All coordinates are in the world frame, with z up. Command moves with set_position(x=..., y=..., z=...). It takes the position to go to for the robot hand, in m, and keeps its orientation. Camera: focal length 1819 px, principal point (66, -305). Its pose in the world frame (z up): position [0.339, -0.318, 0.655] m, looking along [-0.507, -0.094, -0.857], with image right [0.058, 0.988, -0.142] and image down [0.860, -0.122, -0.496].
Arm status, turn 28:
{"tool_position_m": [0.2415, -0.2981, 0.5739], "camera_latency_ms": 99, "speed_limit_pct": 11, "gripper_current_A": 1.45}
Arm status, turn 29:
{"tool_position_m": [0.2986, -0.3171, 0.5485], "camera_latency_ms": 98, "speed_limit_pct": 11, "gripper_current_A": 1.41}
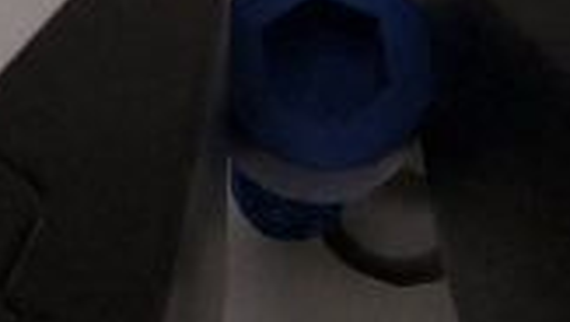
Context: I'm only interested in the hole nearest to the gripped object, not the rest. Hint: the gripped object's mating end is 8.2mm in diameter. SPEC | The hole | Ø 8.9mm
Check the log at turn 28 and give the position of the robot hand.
[0.2415, -0.2981, 0.5739]
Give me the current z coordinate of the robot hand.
0.5485
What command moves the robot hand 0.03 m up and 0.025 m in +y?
set_position(x=0.2986, y=-0.2921, z=0.5785)
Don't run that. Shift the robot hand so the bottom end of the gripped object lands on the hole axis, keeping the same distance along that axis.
set_position(x=0.2995, y=-0.3097, z=0.5485)
